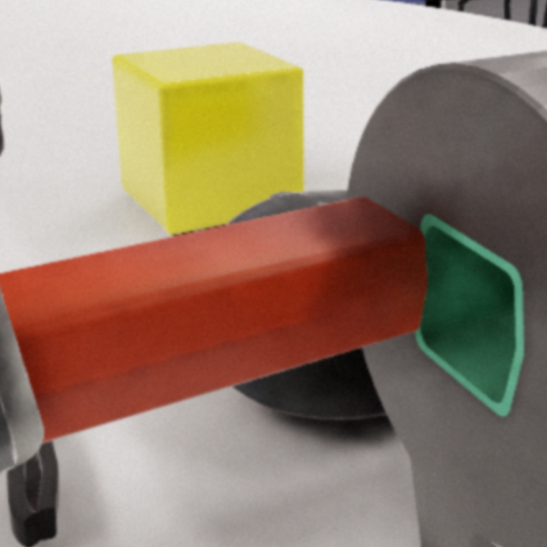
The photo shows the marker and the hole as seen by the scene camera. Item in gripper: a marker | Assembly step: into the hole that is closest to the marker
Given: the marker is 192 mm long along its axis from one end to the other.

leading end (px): [390, 261]
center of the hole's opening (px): [463, 312]
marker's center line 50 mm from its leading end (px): [74, 342]
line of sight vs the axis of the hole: 57°
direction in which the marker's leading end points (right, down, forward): [0.86, -0.17, 0.48]
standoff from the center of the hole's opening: 4.9 mm
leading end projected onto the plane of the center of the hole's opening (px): [416, 255]

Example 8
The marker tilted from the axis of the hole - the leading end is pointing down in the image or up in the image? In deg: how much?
up, 1°

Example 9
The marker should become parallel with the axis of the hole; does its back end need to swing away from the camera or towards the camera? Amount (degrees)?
away, 2°

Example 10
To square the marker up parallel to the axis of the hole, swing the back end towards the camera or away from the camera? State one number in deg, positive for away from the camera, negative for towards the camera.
+2

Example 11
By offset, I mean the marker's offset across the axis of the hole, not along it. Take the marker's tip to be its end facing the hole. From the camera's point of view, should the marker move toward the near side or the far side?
Toward the near side.

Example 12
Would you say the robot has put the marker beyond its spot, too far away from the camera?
Yes
